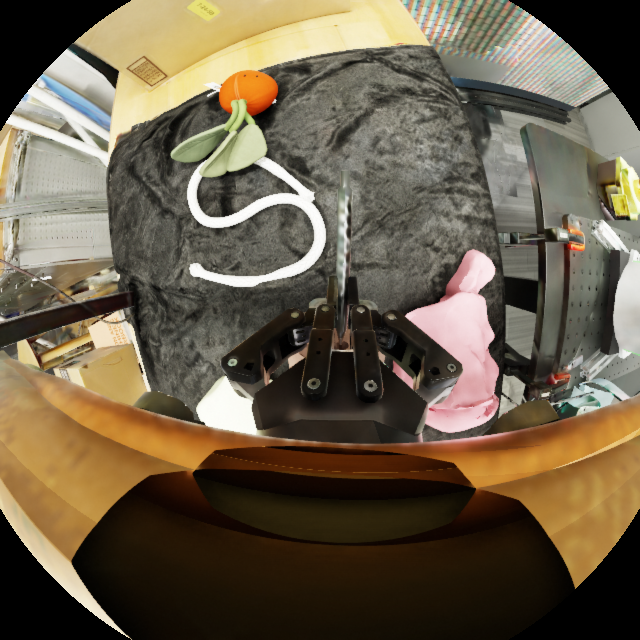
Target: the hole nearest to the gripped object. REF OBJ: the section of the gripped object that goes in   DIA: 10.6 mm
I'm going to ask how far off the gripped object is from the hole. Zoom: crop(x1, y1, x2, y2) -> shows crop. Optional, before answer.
crop(290, 280, 390, 380)
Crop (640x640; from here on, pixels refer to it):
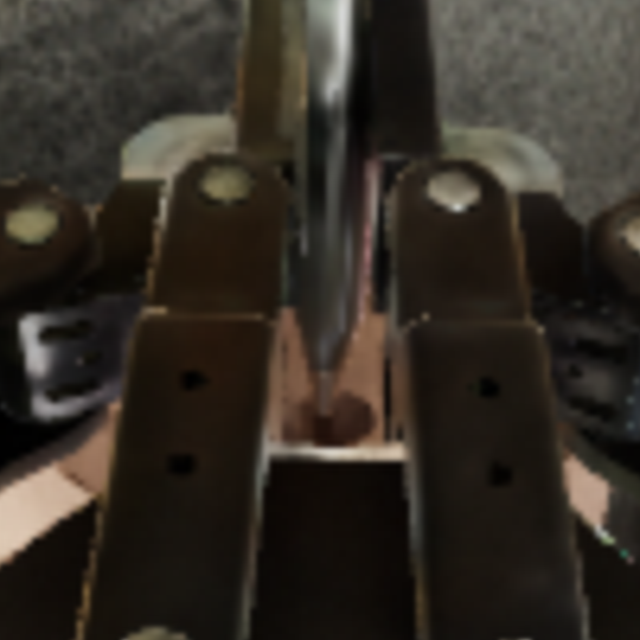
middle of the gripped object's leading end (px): [322, 411]
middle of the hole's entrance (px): [333, 418]
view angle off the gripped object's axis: 48.7°
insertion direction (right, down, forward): [0.04, 0.81, 0.58]
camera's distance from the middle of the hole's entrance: 23.3 cm
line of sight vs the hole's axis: 48.7°
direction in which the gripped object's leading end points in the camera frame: [0.01, 0.81, 0.59]
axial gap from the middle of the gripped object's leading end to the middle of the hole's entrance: 3 mm
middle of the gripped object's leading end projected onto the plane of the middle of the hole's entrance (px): [321, 426]
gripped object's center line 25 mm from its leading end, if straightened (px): [324, 266]
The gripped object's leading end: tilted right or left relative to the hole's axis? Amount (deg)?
1.2° left
